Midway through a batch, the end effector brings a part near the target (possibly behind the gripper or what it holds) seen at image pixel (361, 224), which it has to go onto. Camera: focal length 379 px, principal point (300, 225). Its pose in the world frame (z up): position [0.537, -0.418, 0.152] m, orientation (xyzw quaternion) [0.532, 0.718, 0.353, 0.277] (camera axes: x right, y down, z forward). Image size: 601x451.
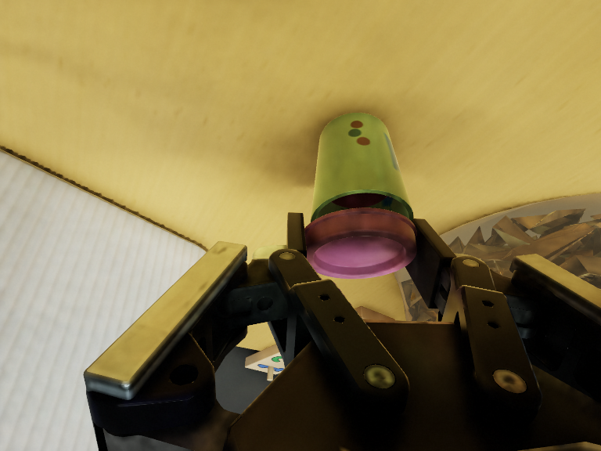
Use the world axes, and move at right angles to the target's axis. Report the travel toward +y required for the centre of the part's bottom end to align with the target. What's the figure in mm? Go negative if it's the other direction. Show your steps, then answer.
Move to the right ≈ 2.2 mm, along [-0.44, 0.90, 0.00]
Move away from the viewer ≈ 0.3 mm, along [0.90, 0.44, 0.00]
y: 2.2 × 0.9 + 0.3 × 0.44 = 2.1 mm
So: 2.1
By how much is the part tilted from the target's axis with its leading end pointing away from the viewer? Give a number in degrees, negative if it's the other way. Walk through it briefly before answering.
If it were straight, the part would be seen about 55° from end-on
It's seen about 62° from end-on
Its rear end leans 62 - 55 = 7° away from the viewer, so its leading end points toward the viewer
So: -7
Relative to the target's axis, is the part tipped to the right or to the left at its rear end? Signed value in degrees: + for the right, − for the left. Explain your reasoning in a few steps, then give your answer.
Leading end at (357, 238)
10 mm back along its center line: (359, 259)
If it were straight, that would be at (358, 258)
The difference has a component of 0.0 px to the right
At about 2.44 px/mm, that's 0.0 / 2.44 = 0.0 mm
Its rear end leans asin(0.0 / 10) = 0° that way
So: 0
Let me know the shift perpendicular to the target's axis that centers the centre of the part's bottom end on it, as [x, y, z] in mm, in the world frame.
[-0.7, 2.1, 0.0]
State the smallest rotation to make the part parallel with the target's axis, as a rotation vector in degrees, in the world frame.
[3, -6, 0]
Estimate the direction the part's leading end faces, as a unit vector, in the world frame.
[-0.11, -0.05, -0.99]
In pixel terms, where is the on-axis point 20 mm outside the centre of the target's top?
(364, 263)
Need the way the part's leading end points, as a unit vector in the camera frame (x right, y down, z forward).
[0.00, -0.87, 0.50]
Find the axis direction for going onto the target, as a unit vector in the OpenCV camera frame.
[0.02, -0.80, 0.60]
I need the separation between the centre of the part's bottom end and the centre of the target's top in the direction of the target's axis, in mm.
7.6
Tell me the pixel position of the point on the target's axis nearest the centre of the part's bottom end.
(362, 238)
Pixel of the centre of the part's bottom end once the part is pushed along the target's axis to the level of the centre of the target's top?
(356, 224)
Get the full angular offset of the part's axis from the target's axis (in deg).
7
